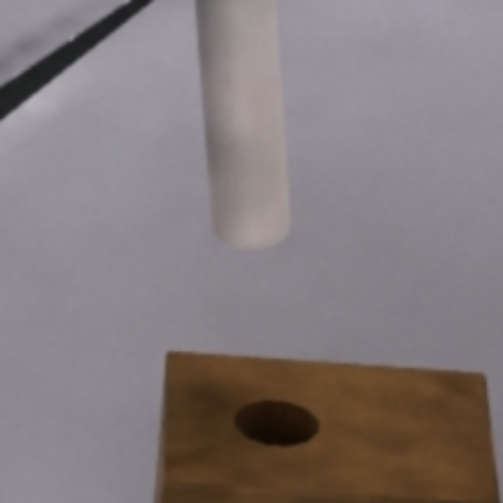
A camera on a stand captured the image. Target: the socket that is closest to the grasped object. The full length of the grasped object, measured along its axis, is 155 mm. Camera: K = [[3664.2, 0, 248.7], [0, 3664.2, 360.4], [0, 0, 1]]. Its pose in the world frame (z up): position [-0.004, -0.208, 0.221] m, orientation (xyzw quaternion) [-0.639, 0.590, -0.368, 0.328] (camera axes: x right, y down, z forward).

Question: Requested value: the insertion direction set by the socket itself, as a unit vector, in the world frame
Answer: [0.00, 0.00, -1.00]
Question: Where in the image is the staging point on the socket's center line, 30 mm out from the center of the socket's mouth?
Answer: [304, 158]
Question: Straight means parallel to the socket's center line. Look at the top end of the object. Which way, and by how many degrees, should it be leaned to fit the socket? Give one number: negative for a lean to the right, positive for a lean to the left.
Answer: -8.6°
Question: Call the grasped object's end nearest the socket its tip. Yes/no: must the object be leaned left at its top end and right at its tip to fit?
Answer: no
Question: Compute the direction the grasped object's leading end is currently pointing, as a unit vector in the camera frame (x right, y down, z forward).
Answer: [0.06, 0.88, 0.47]
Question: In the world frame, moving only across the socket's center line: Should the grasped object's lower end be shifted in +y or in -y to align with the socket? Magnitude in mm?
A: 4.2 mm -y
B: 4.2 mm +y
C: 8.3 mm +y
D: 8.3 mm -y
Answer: A
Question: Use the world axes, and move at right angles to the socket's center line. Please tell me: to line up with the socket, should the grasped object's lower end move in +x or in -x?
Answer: -x
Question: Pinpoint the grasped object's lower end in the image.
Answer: [251, 237]
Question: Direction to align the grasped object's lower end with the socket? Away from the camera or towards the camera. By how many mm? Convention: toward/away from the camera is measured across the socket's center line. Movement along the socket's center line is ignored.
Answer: 7.8 mm towards
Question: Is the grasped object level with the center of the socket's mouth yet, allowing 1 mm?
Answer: no
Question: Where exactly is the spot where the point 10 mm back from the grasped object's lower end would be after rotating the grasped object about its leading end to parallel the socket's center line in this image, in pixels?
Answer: [260, 148]
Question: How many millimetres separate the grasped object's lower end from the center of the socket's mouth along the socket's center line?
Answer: 16.5 mm
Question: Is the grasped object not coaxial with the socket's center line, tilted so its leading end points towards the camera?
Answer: yes
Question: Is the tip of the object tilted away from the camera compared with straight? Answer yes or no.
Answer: no
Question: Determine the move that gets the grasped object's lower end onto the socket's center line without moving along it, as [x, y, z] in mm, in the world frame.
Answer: [-7.9, -4.2, 0.0]
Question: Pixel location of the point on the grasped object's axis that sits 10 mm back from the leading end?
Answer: [245, 146]
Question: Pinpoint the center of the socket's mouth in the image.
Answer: [276, 423]
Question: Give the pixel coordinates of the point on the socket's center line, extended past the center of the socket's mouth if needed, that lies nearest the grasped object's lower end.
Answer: [291, 280]
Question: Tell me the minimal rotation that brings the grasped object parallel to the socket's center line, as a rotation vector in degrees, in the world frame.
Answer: [9, -3, 0]
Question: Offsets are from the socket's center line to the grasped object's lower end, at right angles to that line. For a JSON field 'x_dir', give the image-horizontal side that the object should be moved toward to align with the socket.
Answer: right
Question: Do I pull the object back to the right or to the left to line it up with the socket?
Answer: right
